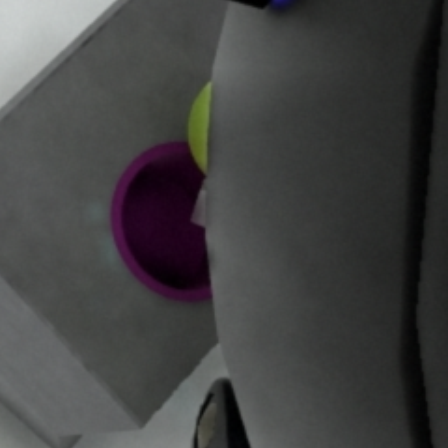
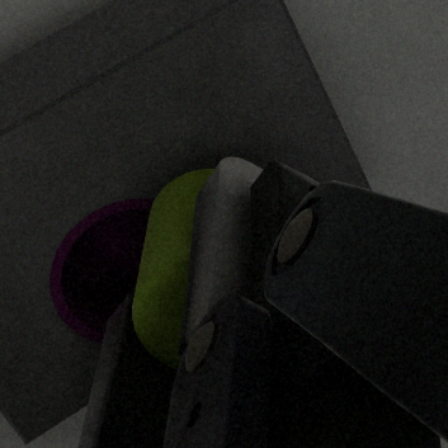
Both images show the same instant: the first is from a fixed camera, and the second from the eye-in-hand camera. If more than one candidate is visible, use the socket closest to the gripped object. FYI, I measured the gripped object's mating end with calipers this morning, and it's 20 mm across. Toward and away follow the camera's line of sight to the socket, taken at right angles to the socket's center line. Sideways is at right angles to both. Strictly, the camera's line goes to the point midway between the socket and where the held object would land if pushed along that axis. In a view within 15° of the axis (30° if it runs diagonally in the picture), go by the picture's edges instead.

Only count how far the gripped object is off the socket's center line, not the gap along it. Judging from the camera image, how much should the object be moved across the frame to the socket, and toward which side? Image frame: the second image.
11.5 mm toward the left
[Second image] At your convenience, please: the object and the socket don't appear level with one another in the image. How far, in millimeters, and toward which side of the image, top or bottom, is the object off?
Toward the top, 9.6 mm
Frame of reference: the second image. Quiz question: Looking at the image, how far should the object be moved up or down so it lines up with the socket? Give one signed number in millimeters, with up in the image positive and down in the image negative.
-9.6 mm
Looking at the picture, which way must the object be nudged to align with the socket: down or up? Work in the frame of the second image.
Down
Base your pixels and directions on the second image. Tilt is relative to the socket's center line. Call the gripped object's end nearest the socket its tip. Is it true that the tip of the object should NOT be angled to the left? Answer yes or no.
no
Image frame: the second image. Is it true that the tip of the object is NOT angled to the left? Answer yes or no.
yes
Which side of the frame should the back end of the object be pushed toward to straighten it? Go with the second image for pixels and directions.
Right
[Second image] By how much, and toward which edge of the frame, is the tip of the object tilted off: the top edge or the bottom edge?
9.1° toward the top edge
